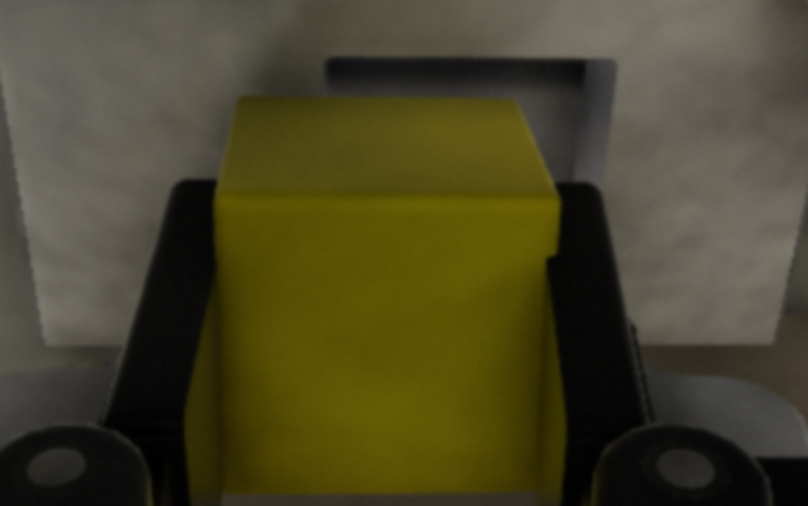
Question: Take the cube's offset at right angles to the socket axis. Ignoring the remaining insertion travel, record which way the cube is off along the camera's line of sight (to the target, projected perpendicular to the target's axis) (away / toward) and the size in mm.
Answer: Away, 1.2 mm
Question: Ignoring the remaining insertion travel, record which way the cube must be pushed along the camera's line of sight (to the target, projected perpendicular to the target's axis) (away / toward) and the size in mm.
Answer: Toward, 1.2 mm
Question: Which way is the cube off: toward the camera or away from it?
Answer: Away from the camera, 1.2 mm.
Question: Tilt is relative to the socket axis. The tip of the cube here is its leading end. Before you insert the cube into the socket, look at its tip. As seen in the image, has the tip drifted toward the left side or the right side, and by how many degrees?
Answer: The left side, 2 degrees
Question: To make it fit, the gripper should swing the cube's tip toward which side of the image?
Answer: Right
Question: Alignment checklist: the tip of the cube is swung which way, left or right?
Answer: left
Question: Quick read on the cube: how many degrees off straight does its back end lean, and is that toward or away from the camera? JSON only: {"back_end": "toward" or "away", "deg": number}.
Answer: {"back_end": "toward", "deg": 14}
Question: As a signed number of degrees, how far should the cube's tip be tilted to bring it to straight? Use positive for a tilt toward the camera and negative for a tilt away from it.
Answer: +14°
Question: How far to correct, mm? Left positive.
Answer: -10.3 mm
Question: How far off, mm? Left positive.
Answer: 10.3 mm
